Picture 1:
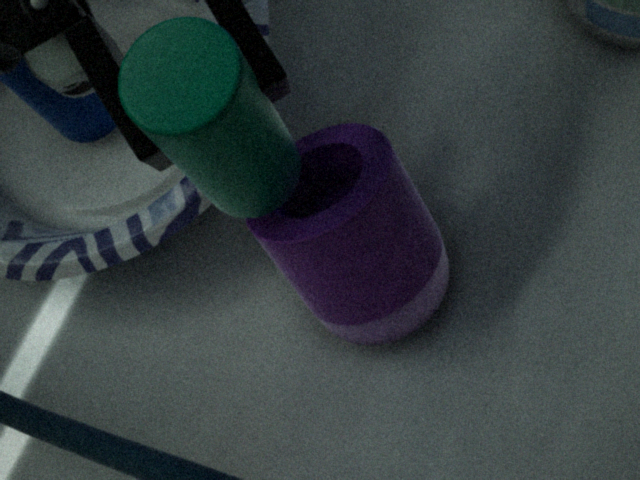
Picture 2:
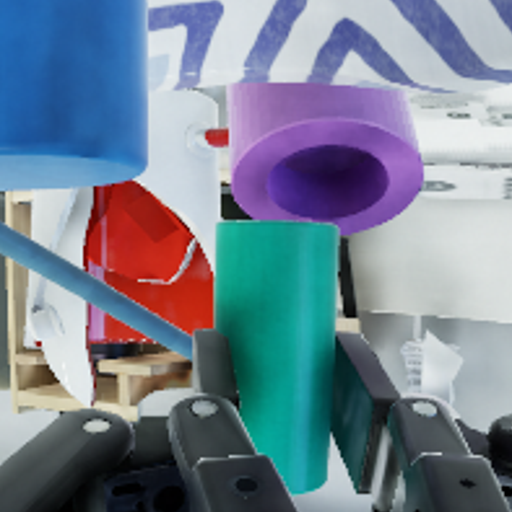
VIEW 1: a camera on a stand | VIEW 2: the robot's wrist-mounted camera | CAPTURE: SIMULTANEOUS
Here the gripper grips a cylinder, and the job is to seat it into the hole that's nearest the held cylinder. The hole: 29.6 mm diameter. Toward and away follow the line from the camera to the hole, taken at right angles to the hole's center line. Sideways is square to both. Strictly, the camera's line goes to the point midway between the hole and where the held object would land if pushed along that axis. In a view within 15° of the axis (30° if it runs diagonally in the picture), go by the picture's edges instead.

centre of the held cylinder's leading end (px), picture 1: (252, 170)
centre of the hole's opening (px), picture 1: (315, 179)
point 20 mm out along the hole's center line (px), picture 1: (282, 128)
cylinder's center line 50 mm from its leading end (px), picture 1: (193, 94)
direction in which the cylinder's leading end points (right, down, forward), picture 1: [0.19, 0.27, 0.94]
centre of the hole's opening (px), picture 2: (328, 184)
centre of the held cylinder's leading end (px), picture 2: (276, 222)
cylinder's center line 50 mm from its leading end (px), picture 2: (270, 435)
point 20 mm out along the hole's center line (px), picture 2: (335, 253)
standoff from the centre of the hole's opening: 13 mm
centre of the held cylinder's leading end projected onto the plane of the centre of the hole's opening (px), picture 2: (274, 177)
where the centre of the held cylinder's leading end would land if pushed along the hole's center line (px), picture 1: (275, 202)

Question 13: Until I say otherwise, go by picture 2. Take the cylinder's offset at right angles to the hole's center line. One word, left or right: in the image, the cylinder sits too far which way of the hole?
left

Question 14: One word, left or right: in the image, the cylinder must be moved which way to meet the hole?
right

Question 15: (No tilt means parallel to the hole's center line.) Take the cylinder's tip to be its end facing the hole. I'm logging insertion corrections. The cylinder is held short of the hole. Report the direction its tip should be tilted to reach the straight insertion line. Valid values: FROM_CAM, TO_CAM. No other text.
FROM_CAM

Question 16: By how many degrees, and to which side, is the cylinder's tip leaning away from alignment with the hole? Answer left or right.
5.6 degrees, right

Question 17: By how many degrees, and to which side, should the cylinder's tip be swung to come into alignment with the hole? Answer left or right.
5.6 degrees, left

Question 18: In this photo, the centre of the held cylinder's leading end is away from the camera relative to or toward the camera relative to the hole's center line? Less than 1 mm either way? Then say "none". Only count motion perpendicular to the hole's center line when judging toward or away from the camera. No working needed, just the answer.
toward

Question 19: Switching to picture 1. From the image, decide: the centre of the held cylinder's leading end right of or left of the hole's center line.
left

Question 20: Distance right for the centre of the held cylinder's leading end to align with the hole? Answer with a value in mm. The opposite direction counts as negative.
13
